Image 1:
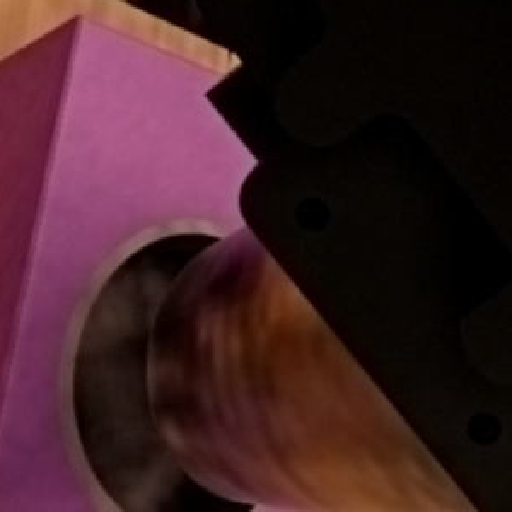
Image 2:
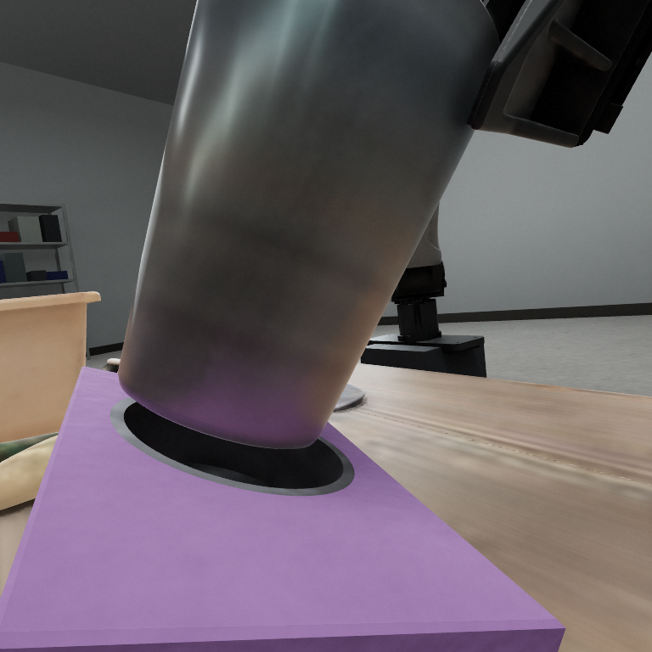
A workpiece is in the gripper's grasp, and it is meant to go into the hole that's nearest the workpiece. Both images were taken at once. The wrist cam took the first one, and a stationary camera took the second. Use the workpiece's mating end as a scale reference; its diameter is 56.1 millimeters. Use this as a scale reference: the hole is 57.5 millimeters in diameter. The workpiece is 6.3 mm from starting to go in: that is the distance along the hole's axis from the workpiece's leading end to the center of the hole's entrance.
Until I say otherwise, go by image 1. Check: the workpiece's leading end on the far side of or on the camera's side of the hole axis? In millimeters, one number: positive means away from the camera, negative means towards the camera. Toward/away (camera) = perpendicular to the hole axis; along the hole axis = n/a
7.7
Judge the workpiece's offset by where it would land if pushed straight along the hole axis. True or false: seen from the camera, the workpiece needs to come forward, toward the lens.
True
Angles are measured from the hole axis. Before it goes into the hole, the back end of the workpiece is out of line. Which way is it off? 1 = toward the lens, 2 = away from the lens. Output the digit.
1
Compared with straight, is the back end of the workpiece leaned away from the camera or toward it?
Toward the camera
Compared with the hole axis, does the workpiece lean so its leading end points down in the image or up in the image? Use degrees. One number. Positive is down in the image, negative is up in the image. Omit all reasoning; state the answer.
-0.1
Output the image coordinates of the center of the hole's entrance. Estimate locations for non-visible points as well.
[200, 374]
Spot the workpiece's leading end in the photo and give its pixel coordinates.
[249, 363]
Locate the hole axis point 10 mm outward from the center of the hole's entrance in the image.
[231, 367]
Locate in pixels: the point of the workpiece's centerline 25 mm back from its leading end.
[328, 346]
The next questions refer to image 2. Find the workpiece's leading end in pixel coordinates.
[220, 410]
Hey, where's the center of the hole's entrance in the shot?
[239, 435]
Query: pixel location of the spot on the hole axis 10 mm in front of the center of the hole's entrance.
[250, 399]
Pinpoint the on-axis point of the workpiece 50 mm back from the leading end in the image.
[287, 223]
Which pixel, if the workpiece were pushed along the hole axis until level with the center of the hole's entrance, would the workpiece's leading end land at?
[213, 434]
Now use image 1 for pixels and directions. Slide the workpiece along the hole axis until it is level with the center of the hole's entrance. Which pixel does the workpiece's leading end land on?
[229, 368]
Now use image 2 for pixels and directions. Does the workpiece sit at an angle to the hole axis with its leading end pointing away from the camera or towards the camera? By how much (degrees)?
towards, 1.9 degrees
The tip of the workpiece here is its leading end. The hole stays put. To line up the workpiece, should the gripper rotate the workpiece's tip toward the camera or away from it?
Rotate the tip 1.9° away from the camera.
